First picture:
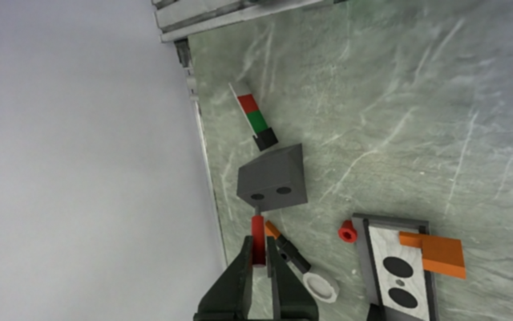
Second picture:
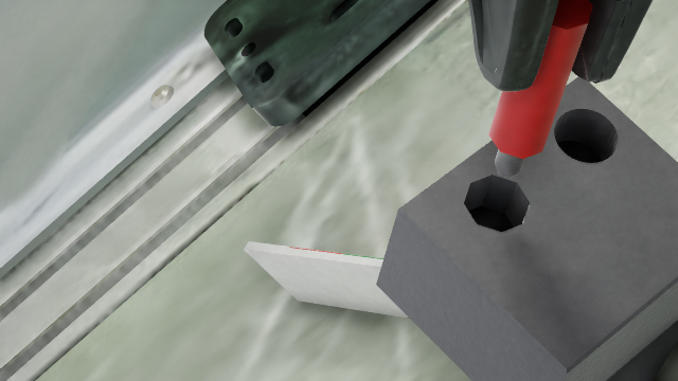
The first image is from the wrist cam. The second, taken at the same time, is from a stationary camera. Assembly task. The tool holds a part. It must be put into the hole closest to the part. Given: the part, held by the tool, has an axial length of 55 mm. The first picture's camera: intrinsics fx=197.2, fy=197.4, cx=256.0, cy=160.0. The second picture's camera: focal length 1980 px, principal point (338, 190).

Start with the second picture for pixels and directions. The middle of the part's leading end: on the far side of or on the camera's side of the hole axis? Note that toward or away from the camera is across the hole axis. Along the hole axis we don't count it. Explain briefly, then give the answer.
The second picture: leading end at (505, 172), hole at (497, 203)
The first picture: leading end at (257, 205), hole at (257, 196)
Let g be the gap along the axis, d the offset away from the second picture's camera, and s the offset to the right in the second picture
s ≈ -0.6 mm
In the second picture it looks 7.0 mm out along the axis: 0.56 g + 0.83 d = 7.0
In the first picture it looks 8.7 mm out along the axis: 0.9 g - 0.37 d + 0.24 s = 8.7
Solving: g = 10.4 mm, d = 1.4 mm
Answer: Far side

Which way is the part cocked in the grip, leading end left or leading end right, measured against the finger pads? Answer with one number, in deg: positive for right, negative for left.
0

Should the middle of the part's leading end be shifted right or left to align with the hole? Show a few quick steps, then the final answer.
Leading end at (505, 172), hole at (497, 203)
Gap along the axis ≈ 10.4 mm
Pushed straight in, it lands at (496, 197)
Its miss has a component of 2.9 px left
Scale that way ≈ 4.5 px/mm
Offset = 2.9 / 4.5 = 0.6 mm
Answer: Right

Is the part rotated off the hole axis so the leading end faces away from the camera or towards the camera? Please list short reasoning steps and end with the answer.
If it were straight, the part would be seen about 35° from end-on
It's seen about 39° from end-on
Its tail end leans 39 - 35 = 4° away from the camera, so its leading end points towards the camera
Answer: Towards
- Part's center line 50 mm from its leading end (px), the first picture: (258, 259)
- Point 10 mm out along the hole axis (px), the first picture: (257, 205)
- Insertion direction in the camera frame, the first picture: [0.01, -0.80, 0.59]
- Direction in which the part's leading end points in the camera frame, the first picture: [-0.01, -0.76, 0.65]
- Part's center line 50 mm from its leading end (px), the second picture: (556, 21)
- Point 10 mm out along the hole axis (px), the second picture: (506, 179)
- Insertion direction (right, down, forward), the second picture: [-0.13, 0.53, 0.84]
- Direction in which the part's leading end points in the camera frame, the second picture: [-0.13, 0.59, 0.80]
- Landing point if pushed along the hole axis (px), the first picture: (257, 196)

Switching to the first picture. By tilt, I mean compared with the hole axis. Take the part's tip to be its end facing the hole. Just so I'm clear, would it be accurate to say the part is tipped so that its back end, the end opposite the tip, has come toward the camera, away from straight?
Yes
